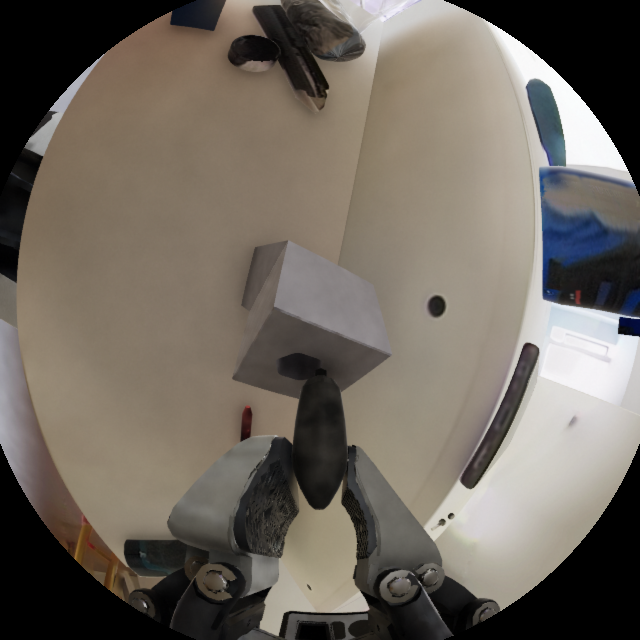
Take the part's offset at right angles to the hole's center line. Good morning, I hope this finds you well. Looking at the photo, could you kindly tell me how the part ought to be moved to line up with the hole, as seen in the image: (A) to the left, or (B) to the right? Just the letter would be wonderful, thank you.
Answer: A
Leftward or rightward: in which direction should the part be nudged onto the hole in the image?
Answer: Leftward
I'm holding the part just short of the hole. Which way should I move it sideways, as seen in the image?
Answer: Left.
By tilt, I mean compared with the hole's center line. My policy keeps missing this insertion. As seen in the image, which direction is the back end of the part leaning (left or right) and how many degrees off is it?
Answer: Left, 2 degrees
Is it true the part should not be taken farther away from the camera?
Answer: Yes
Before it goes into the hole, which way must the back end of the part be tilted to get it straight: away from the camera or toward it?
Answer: The back end must be tilted 10° away from the camera.
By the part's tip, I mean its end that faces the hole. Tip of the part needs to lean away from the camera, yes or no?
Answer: No
